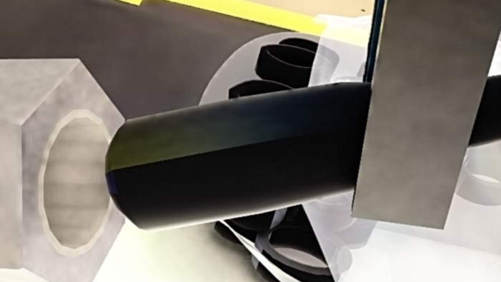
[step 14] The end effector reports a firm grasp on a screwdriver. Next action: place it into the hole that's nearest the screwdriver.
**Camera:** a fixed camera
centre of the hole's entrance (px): (81, 181)
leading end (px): (129, 176)
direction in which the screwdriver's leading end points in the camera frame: [-0.94, 0.19, 0.29]
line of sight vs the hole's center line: 63 degrees
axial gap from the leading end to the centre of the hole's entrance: 14 mm
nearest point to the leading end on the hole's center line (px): (136, 183)
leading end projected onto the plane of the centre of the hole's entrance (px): (72, 175)
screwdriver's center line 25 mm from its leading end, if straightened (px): (235, 179)

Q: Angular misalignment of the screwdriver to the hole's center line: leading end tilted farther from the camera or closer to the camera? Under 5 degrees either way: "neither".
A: farther

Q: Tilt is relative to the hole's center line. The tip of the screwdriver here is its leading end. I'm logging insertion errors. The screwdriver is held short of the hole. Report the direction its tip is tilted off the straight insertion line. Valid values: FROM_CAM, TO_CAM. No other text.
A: FROM_CAM

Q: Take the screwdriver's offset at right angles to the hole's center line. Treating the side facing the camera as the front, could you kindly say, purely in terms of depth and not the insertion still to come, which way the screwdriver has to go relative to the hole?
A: Toward the back

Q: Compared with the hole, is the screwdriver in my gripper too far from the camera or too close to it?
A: It's too close to the camera.
